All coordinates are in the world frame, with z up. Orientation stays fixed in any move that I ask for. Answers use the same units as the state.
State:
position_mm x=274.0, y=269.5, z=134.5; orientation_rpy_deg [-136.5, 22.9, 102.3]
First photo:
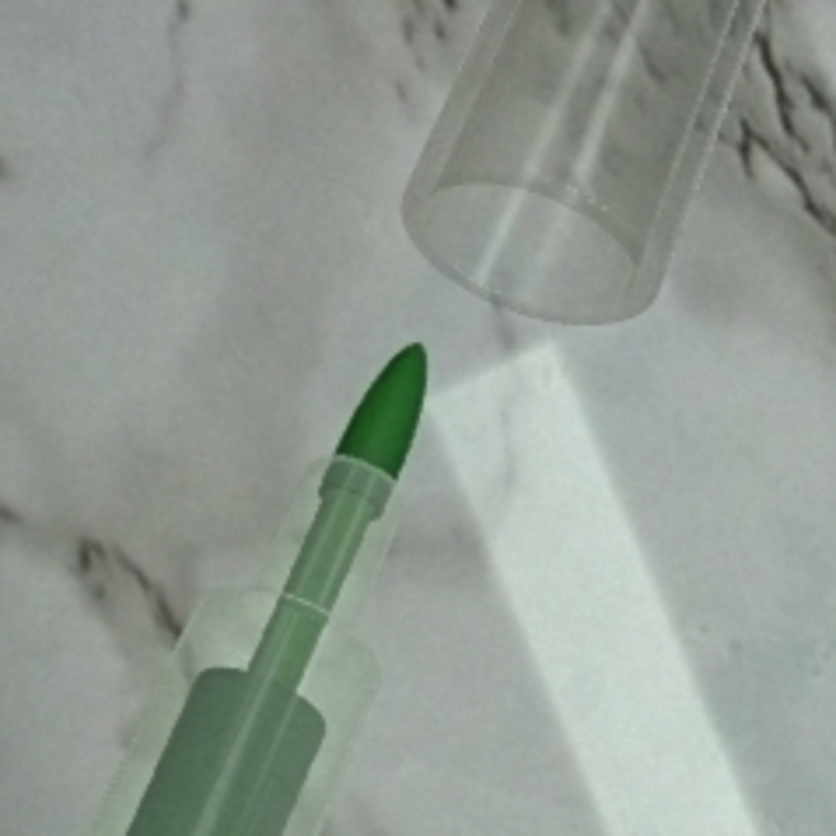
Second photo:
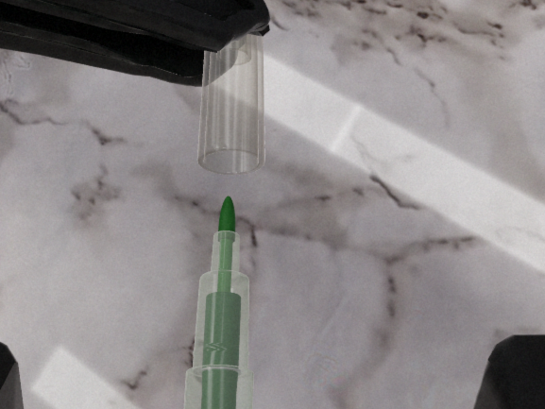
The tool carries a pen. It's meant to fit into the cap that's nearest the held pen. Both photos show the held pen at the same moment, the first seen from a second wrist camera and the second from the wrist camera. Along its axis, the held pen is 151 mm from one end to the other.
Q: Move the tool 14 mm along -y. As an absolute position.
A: x=274.0, y=255.5, z=134.5
